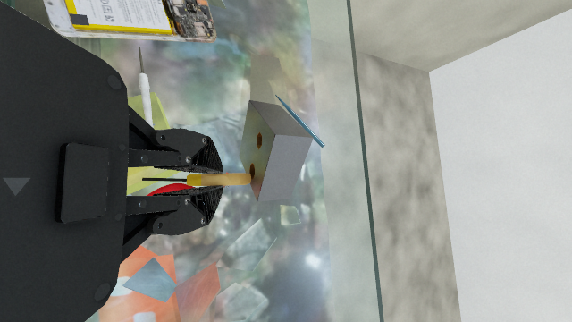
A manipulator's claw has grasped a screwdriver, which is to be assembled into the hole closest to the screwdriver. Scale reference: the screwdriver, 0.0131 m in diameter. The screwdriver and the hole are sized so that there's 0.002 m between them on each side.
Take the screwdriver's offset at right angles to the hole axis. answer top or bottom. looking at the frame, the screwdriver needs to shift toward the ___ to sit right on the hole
top
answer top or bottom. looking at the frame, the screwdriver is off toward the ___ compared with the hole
bottom
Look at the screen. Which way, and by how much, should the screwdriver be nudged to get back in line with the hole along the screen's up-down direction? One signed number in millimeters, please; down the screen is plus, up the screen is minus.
-8.3 mm
